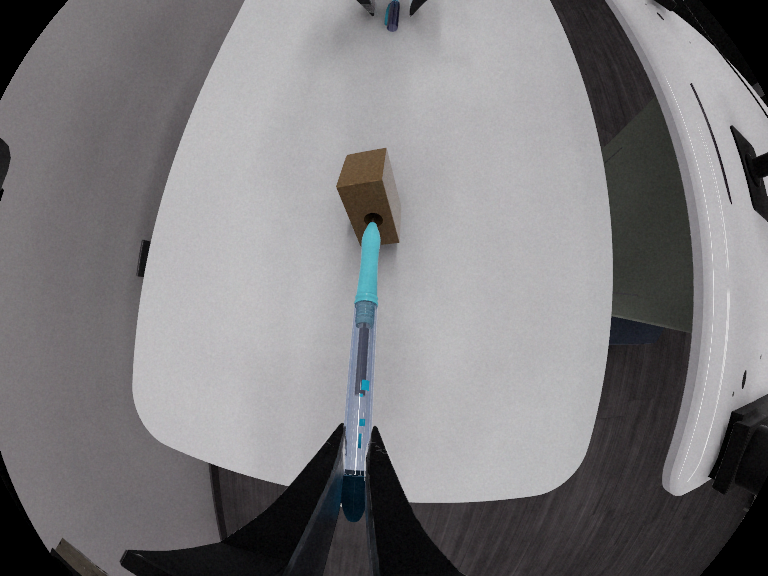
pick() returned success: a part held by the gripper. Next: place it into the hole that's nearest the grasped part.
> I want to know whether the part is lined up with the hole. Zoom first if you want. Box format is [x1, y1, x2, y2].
[330, 170, 430, 270]
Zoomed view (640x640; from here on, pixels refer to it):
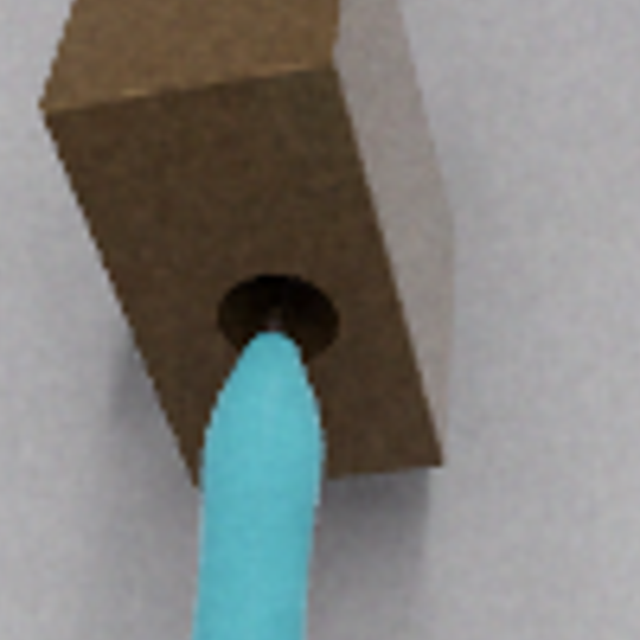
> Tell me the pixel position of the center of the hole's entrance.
(278, 320)
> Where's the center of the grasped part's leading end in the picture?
(275, 310)
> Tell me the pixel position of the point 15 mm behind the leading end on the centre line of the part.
(264, 437)
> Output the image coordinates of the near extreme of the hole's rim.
(284, 275)
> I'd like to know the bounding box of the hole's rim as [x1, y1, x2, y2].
[217, 274, 338, 364]
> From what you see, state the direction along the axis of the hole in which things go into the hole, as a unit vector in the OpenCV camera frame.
[0.07, -0.81, 0.58]
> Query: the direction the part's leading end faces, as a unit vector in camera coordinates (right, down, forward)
[0.03, -0.83, 0.55]
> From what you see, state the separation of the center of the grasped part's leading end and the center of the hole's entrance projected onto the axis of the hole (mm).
9.5
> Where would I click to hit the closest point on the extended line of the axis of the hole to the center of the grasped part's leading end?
(268, 391)
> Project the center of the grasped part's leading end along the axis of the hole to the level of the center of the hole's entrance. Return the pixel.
(285, 240)
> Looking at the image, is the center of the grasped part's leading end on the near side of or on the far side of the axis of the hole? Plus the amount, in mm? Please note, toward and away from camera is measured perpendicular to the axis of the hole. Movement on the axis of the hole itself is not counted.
9.7 mm to the near side
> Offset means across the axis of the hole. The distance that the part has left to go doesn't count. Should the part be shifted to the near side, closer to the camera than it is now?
No
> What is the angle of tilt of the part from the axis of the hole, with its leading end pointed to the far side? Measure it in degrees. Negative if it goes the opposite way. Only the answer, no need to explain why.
-1
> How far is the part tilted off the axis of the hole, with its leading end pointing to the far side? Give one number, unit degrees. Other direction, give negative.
-1
